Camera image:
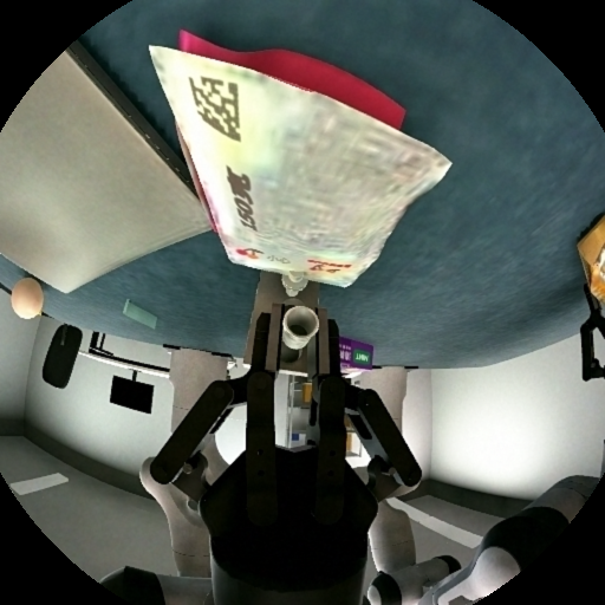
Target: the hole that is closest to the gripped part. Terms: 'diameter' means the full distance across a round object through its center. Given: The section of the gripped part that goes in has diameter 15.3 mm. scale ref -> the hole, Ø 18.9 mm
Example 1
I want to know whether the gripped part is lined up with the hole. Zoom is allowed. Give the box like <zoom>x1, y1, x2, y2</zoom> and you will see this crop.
<zoom>220, 280, 340, 400</zoom>
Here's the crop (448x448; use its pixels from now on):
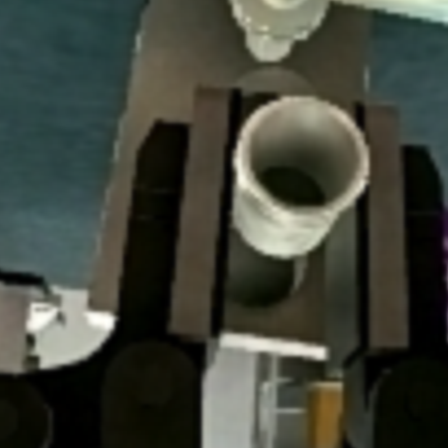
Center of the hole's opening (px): (255, 257)
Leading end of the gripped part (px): (280, 213)
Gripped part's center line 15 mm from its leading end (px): (296, 175)
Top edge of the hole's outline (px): (256, 208)
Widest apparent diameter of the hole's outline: 102 px
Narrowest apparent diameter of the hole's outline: 98 px
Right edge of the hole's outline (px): (306, 259)
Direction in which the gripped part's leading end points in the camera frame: [-0.16, 0.48, 0.86]
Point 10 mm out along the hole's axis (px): (262, 246)
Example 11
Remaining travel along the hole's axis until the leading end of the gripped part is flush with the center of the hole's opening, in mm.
Can't tell exactly when looking along the axis: probably 25 to 43 mm. A look from the side would help.
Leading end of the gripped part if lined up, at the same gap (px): (280, 213)
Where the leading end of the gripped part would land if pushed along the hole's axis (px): (256, 258)
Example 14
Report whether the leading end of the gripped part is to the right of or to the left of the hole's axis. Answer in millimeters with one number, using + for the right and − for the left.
0.1
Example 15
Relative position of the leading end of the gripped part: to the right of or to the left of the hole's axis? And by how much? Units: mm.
0.1 mm right
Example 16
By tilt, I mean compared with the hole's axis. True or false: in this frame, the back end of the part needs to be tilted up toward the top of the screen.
False
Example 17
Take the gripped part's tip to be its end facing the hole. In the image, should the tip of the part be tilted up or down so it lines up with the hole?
up
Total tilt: 5°
